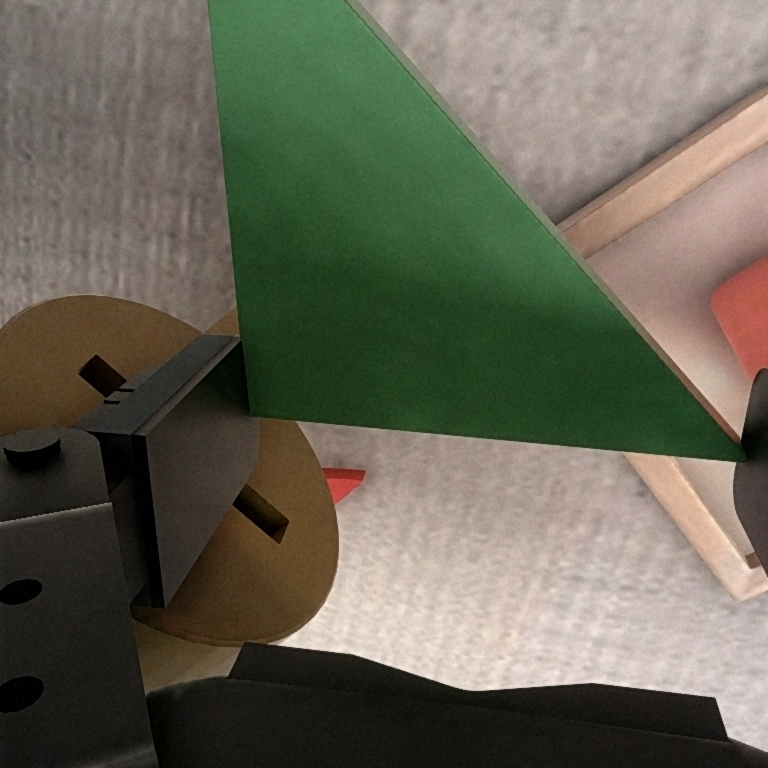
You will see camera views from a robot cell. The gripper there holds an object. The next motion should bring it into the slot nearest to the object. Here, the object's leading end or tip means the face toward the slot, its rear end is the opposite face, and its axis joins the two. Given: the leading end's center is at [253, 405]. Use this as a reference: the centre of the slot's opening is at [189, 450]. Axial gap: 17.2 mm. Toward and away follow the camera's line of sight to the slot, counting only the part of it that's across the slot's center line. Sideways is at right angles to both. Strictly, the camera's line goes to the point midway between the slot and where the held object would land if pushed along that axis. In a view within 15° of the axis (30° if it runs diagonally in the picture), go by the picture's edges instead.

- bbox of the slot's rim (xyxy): [75, 354, 289, 545]
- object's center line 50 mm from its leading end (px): [506, 191]
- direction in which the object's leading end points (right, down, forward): [-0.71, 0.55, 0.45]
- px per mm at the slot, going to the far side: 3.7
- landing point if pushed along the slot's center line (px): [186, 468]
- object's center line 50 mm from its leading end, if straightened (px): [499, 176]
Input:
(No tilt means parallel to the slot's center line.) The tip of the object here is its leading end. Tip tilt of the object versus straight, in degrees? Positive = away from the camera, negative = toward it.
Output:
+4°
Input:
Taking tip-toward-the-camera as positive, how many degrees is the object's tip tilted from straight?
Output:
-4 degrees
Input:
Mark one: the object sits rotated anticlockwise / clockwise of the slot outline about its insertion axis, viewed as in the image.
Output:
anticlockwise
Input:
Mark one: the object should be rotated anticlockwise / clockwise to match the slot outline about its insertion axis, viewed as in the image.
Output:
clockwise
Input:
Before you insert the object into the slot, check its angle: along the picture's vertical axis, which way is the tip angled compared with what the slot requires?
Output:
Up
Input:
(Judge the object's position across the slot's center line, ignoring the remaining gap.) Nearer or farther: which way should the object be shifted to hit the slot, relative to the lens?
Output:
Farther
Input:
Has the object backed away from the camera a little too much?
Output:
No
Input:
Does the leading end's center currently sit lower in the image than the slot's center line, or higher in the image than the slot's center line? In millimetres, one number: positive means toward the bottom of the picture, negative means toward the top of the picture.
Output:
1.8
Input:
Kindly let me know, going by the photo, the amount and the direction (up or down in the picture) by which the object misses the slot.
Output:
Down, 1.8 mm
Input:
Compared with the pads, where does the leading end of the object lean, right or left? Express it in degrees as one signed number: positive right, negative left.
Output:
-46
